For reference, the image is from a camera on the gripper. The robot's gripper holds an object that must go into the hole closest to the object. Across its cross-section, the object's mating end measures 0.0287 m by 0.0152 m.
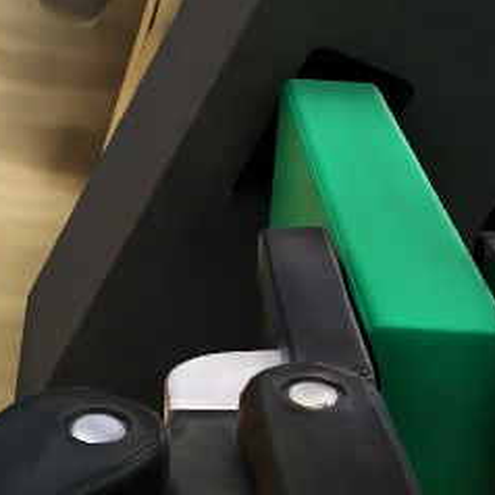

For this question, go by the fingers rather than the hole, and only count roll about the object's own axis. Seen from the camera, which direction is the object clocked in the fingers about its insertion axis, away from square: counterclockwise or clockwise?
clockwise
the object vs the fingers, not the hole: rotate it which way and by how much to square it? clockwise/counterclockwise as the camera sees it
counterclockwise, 2°
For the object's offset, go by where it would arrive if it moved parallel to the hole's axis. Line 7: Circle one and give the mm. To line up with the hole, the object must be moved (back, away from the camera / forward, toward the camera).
Forward, toward the camera, 2.4 mm
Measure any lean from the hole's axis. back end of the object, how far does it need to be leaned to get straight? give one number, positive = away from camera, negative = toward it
+13°
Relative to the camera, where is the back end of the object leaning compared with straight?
Toward the camera
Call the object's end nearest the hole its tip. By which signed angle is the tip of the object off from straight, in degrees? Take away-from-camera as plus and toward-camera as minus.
+13°
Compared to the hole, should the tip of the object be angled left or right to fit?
Right.
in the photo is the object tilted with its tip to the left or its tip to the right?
left
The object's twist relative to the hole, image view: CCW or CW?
CCW
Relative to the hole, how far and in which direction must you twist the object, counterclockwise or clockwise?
Twist it 21° clockwise.
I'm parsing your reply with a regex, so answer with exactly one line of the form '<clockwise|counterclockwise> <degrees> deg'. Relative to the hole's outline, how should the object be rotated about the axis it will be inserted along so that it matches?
clockwise 21 deg
